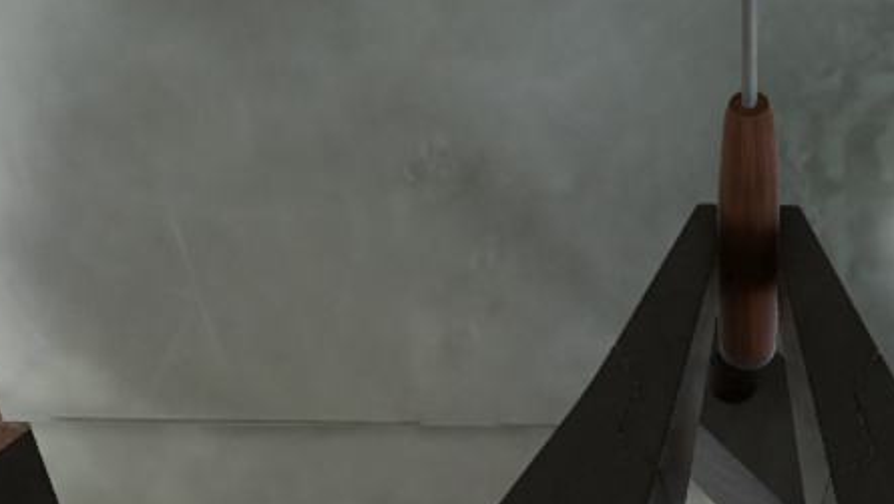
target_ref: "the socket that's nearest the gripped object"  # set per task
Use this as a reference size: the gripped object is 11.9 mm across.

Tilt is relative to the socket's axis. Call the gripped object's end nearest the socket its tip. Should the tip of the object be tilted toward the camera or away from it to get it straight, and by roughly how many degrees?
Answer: Away from the camera, 3.3°
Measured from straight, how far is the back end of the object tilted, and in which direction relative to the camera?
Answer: 3.3°, away from the camera
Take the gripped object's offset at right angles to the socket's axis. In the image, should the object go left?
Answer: Yes
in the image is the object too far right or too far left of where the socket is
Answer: too far right
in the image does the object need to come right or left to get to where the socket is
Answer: left
